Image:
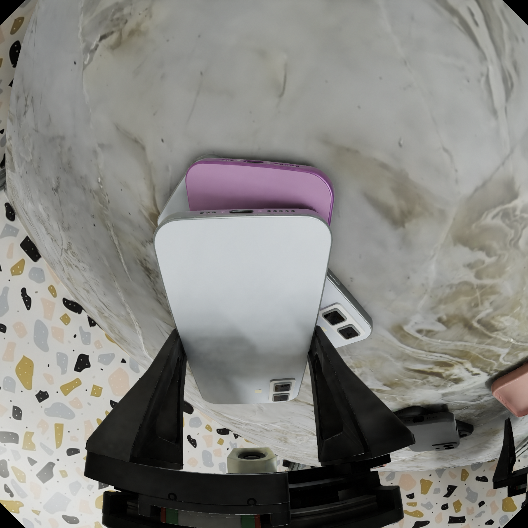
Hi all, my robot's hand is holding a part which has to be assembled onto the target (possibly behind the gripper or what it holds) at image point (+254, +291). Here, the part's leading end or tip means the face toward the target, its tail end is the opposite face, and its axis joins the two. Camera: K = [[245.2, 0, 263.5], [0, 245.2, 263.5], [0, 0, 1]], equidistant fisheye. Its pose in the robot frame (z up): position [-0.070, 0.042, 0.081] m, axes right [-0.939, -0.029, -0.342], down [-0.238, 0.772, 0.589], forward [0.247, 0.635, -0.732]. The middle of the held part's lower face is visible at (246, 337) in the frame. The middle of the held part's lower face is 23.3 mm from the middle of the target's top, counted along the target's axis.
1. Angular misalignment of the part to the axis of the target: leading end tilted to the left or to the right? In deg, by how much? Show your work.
Leading end at (246, 337)
10 mm back along its center line: (247, 351)
If it were straight, that would be at (239, 351)
The difference has a component of 6.5 px to the right
At about 1.89 px/mm, that's 6.5 / 1.89 = 3.4 mm
Its tail end leans asin(3.4 / 10) = 20° that way, so its leading end points to the left
Answer: left, 20 degrees
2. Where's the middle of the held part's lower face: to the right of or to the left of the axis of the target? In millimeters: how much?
right, 8.3 mm
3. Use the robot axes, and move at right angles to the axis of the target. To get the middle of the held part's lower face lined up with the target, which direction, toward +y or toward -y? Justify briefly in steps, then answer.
Move to the right ≈ -8.3 mm, along [-0.95, 0.30, 0.00]
Move away from the viewer ≈ -10.6 mm, along [0.30, 0.95, 0.00]
y: -8.3 × 0.3 + -10.6 × 0.95 = -12.6 mm
Answer: -y
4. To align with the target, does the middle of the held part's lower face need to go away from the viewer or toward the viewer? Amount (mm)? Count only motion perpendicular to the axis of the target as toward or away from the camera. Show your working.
Leading end at (246, 337), target at (254, 291)
Gap along the axis ≈ 23.3 mm
Pushed straight on, it lands at (261, 308)
Its miss has a component of 11.1 px away from the viewer
Scale that way ≈ 1.05 px/mm
Offset = 11.1 / 1.05 = 10.6 mm
Answer: toward, 10.6 mm
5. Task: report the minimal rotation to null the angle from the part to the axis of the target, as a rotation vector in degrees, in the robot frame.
[-7, 24, 0]
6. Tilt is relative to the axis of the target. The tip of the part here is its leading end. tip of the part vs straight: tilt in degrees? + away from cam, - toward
+14°
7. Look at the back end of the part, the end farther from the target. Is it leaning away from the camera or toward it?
Toward it
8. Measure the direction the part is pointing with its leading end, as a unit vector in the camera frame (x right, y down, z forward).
[-0.07, -0.54, 0.84]
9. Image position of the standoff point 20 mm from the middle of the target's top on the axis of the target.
(240, 316)
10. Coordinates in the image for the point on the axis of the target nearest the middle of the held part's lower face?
(237, 321)
